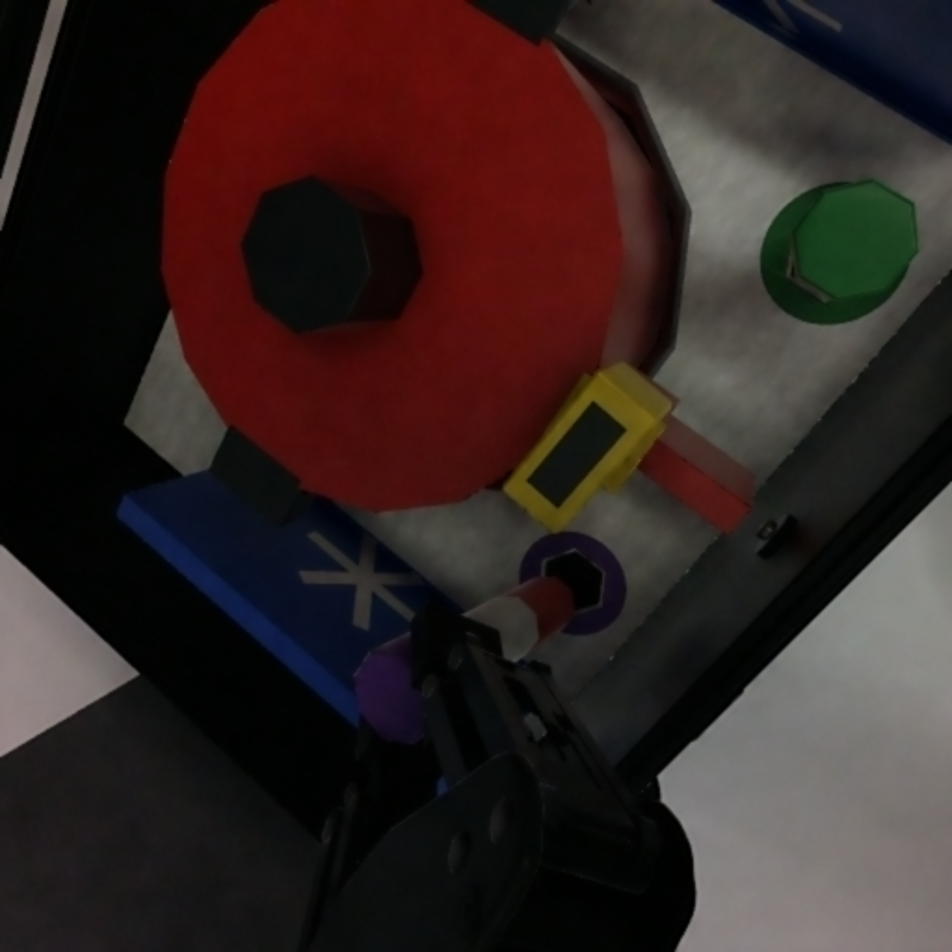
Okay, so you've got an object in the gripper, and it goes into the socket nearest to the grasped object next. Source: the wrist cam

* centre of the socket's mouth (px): [571, 584]
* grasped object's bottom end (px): [562, 595]
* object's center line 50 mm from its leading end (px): [475, 646]
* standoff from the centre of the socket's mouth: 2.1 mm
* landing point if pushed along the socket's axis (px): [564, 592]
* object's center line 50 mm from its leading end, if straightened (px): [506, 671]

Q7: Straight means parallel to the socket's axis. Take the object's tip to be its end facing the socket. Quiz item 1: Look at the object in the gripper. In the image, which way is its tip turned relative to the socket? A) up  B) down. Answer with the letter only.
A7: B

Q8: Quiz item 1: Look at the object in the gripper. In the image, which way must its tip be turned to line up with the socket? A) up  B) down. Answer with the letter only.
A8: A

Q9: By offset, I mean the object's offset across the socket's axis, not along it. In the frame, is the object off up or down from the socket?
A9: down

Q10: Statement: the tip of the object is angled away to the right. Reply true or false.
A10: true

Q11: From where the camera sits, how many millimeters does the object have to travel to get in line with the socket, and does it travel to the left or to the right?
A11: 2.1 mm, to the right

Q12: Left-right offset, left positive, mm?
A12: 2.1 mm
